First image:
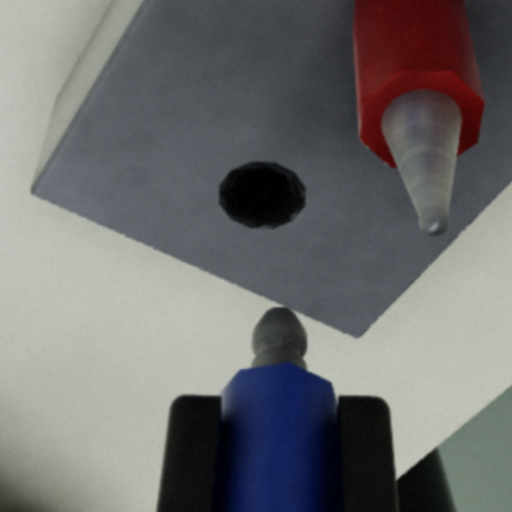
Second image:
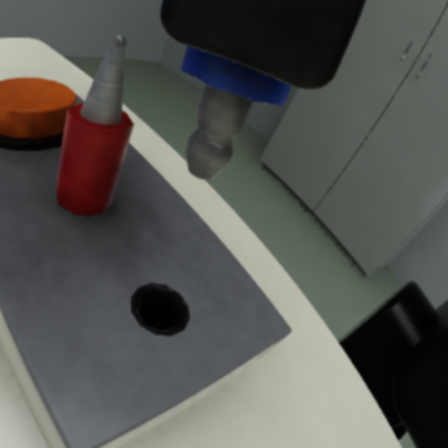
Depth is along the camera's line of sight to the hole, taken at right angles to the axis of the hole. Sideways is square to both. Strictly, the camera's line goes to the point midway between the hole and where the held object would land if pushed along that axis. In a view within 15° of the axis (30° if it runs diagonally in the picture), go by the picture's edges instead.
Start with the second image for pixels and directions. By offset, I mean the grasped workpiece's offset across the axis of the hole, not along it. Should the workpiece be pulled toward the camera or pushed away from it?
pulled
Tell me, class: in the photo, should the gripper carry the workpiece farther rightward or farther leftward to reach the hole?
It should carry it farther rightward.
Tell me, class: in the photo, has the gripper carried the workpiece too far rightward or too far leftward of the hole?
It has carried it too far leftward.
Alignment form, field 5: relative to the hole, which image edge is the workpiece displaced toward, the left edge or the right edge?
Left edge
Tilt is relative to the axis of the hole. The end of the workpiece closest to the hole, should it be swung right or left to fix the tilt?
It should be swung left.
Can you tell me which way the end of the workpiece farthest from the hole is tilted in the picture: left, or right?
Left
